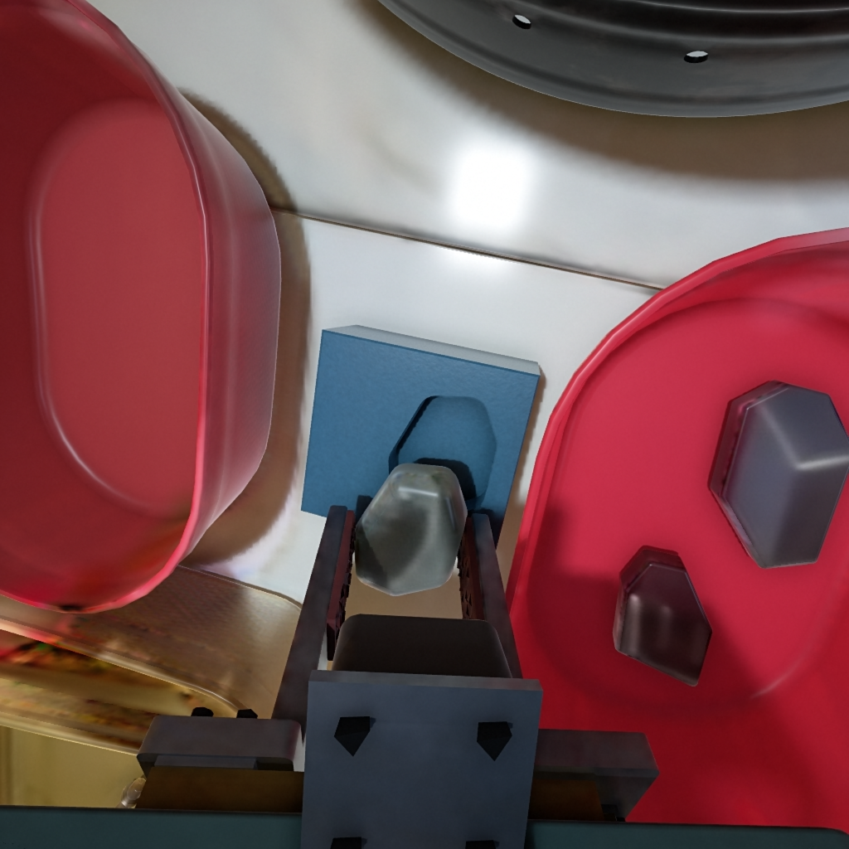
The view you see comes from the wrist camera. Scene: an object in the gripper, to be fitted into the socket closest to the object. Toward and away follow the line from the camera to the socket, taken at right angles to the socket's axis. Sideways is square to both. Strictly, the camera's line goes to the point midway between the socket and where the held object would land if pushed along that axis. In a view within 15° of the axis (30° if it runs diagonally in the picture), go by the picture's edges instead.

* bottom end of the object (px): (414,515)
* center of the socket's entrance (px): (439,459)
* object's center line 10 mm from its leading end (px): (407,531)
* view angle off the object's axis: 32.6°
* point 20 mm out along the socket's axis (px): (428,480)
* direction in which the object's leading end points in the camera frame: [0.20, -0.33, 0.92]
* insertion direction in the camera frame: [0.20, -0.24, 0.95]
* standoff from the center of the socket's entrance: 4.5 mm
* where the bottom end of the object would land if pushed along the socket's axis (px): (417,509)
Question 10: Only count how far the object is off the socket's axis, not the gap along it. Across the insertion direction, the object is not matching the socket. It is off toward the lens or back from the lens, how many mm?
Back from the lens, 20.4 mm.
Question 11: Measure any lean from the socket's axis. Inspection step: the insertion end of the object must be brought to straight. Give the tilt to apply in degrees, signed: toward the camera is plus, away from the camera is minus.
-4.4°
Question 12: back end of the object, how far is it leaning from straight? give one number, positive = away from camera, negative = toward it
+4.4°
